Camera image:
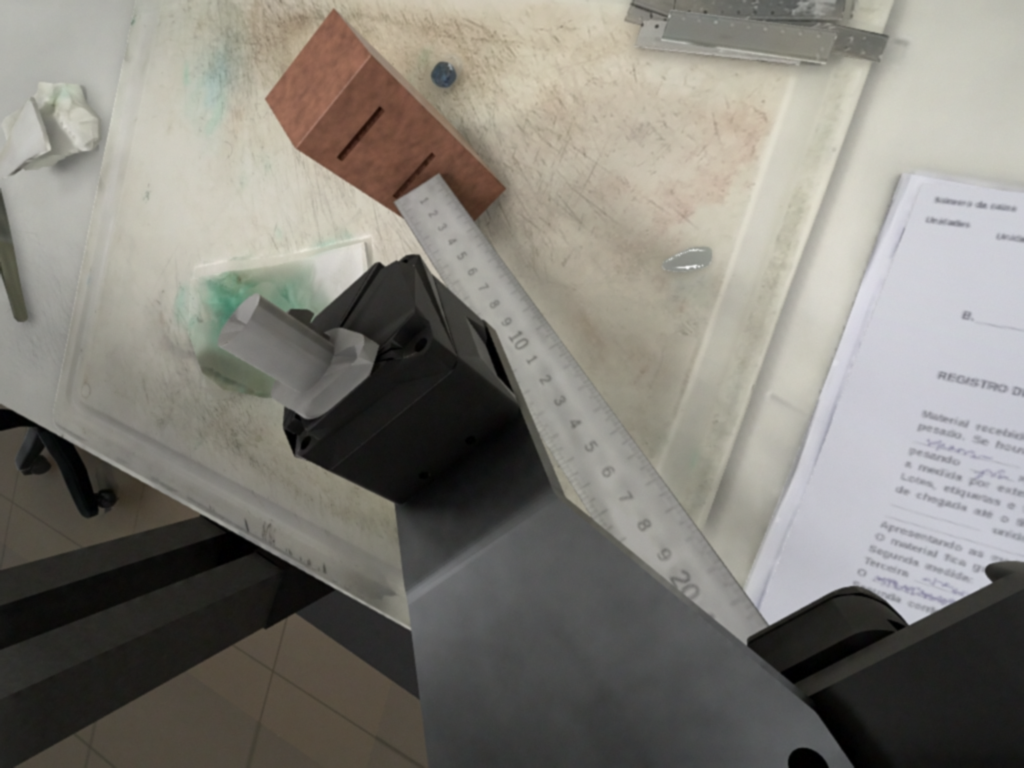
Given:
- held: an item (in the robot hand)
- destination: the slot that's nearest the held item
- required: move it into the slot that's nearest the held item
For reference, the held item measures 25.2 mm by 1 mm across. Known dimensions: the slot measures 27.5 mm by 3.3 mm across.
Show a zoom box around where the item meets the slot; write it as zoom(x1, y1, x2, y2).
zoom(320, 110, 560, 350)
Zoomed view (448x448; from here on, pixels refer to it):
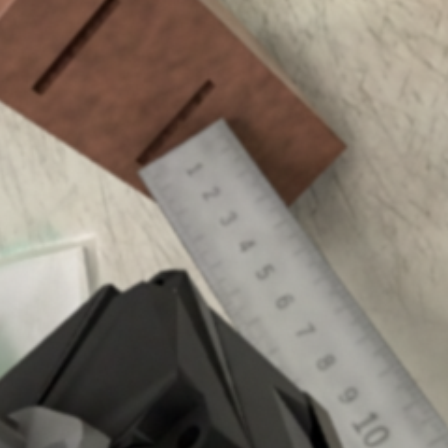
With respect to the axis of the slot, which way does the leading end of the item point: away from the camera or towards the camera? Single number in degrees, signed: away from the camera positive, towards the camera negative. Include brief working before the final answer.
Leading end at [180, 146]
50 mm back along its center line: [266, 273]
If it were straight, that would be at [277, 279]
The difference has a component of 11.5 px towards the camera
At about 2.72 px/mm, that's 11.5 / 2.72 = 4.2 mm
Its back end leans asin(4.2 / 50) = 5° that way, so its leading end points away from the camera
So: 5
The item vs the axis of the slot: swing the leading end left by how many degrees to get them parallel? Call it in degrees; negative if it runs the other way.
1
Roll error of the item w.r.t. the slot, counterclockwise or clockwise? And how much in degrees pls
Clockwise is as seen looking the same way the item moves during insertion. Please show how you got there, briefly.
Across its leading end, its midline runs from [138, 172] to [222, 119]
Matched to the slot, that would run from [147, 182] to [214, 108]
So it's rolled about 18° clockwise
So: Clockwise, 18°
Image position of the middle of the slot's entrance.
[175, 123]
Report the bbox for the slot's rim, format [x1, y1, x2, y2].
[134, 78, 216, 166]
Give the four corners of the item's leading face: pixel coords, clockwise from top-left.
[137, 171], [221, 118], [223, 121], [139, 174]
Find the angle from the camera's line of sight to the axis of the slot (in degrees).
44°
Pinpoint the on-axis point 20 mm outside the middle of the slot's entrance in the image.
[211, 173]
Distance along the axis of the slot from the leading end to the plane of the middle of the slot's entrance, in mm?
6.8 mm
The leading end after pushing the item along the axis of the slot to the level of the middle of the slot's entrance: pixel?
[168, 129]
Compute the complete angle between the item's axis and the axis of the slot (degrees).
5°
